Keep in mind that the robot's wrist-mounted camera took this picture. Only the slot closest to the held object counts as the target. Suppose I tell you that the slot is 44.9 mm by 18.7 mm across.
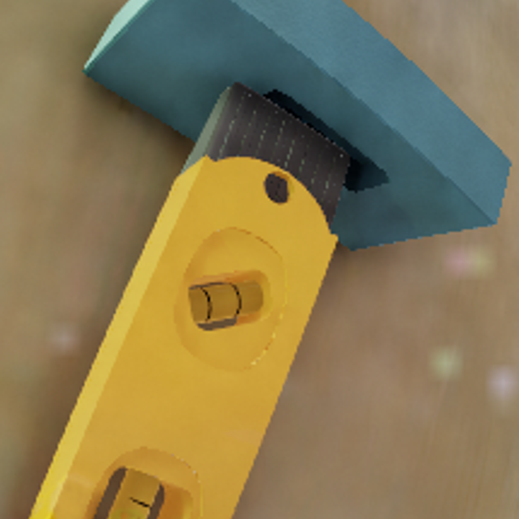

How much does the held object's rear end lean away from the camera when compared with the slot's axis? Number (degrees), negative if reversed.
0
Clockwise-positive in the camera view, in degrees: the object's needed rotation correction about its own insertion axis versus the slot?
6°
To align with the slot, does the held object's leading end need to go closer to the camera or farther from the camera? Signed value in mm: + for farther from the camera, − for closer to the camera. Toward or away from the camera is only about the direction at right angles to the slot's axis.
4.7
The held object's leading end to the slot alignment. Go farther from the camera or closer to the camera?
Farther
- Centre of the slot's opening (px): (319, 143)
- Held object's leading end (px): (288, 122)
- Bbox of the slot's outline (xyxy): [239, 87, 395, 193]
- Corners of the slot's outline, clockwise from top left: (239, 109), (277, 87), (395, 180), (353, 193)
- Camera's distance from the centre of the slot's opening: 20.3 cm
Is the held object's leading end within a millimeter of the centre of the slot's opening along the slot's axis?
Yes
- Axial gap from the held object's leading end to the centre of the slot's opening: 0.1 mm
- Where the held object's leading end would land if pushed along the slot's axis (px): (288, 122)
